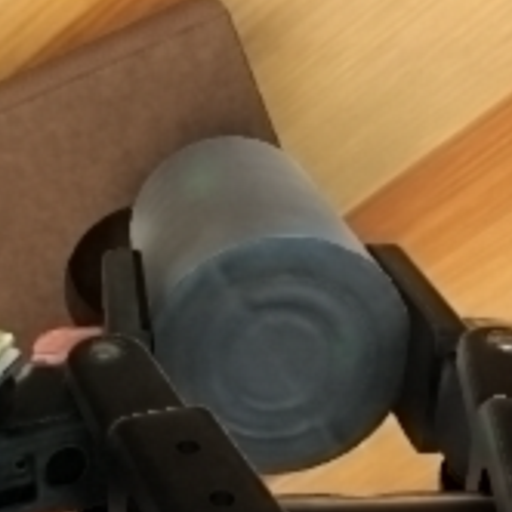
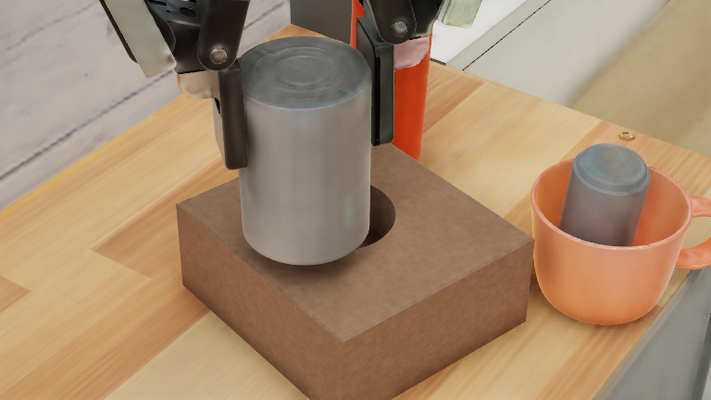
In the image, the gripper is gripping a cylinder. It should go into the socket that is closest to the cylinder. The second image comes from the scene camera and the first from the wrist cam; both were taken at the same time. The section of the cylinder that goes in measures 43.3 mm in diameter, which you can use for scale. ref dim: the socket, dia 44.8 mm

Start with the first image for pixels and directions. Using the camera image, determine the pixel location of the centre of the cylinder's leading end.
(225, 229)
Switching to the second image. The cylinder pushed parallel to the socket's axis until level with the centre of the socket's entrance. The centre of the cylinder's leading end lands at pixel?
(306, 253)
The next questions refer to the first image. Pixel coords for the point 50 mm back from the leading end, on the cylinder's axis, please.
(266, 329)
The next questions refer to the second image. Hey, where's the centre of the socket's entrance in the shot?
(333, 213)
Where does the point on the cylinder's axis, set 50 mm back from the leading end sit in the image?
(302, 101)
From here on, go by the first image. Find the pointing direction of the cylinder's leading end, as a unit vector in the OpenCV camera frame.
[-0.04, -0.35, 0.94]
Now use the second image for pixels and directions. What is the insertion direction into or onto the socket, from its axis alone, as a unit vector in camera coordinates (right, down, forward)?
[-0.01, 0.81, 0.59]
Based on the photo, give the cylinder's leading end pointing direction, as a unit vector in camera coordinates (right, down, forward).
[0.00, 0.80, 0.60]
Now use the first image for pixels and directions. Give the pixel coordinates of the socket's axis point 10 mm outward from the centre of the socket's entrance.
(157, 306)
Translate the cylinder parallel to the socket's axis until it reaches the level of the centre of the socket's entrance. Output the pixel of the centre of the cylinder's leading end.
(219, 210)
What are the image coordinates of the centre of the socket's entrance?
(155, 287)
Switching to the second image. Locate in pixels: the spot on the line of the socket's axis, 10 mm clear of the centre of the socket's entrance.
(333, 190)
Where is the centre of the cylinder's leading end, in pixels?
(306, 225)
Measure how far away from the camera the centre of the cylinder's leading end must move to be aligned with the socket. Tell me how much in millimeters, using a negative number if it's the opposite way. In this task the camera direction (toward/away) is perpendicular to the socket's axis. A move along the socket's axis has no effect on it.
23.4
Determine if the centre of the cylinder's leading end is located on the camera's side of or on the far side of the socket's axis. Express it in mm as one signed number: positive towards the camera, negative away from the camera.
23.4
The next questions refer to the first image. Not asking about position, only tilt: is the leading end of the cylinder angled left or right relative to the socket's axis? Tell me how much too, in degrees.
left, 1.1 deg
